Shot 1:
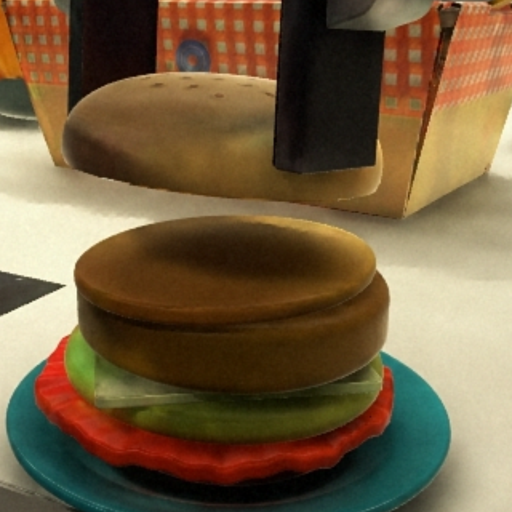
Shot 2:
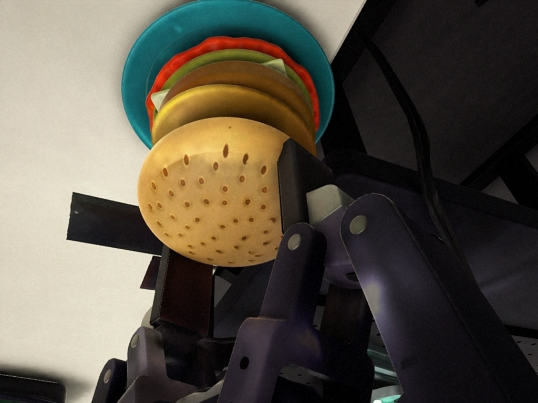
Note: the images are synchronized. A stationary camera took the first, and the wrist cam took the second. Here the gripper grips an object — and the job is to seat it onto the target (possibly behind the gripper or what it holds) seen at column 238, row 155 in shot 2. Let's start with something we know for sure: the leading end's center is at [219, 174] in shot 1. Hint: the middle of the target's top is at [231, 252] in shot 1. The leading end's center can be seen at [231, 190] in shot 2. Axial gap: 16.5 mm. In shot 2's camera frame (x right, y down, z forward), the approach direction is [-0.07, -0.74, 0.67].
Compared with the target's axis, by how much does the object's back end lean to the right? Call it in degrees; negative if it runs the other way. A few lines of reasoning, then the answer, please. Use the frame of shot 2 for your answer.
Leading end at [231, 190]
20 mm back along its center line: [227, 228]
If it were straight, that would be at [231, 230]
The difference has a component of 4.5 px to the left
At about 2.82 px/mm, that's 4.5 / 2.82 = 1.6 mm
Its back end leans asin(1.6 / 20) = 5° that way, so its leading end points to the right
Final answer: -5
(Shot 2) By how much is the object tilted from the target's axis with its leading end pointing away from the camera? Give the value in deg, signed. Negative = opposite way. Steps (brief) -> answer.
If it were straight, the object would be seen about 46° from end-on
It's seen about 42° from end-on
Its back end leans 46 - 42 = 4° nearer to the camera, so its leading end points further from the camera
Final answer: 4
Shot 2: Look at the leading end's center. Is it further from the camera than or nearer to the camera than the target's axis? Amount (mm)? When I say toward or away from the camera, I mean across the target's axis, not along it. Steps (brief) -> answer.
Shot 2: leading end at [231, 190], target at [238, 155]
Shot 1: leading end at [219, 174], target at [231, 252]
Let g be the gap along the axis, d the offset away from shot 2's camera, and s the offset to the right in shot 2
s ≈ -3.3 mm
In shot 2 it looks 13.3 mm out along the axis: 0.66 g + 0.75 d + 0.01 s = 13.3
In shot 1 it looks 16.8 mm out along the axis: 0.96 g + 0.03 d - 0.29 s = 16.8
Solving: g = 16.4 mm, d = 3.3 mm
Final answer: further, 3.3 mm
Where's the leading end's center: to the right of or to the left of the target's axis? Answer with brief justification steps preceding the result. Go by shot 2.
Leading end at [231, 190], target at [238, 155]
Gap along the axis ≈ 16.5 mm
Pushed straight on, it lands at [231, 161]
Its miss has a component of 8.0 px to the left
Scale that way ≈ 2.41 px/mm
Offset = 8.0 / 2.41 = 3.3 mm
Final answer: left
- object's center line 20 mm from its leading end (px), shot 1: [228, 82]
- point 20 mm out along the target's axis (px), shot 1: [233, 161]
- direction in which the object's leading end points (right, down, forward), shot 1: [-0.09, 0.99, 0.12]
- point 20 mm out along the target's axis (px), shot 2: [240, 190]
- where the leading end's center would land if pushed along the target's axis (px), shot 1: [218, 246]
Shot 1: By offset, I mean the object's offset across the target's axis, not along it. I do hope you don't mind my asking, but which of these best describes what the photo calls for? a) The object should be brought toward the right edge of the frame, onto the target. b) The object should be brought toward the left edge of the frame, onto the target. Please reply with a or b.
a
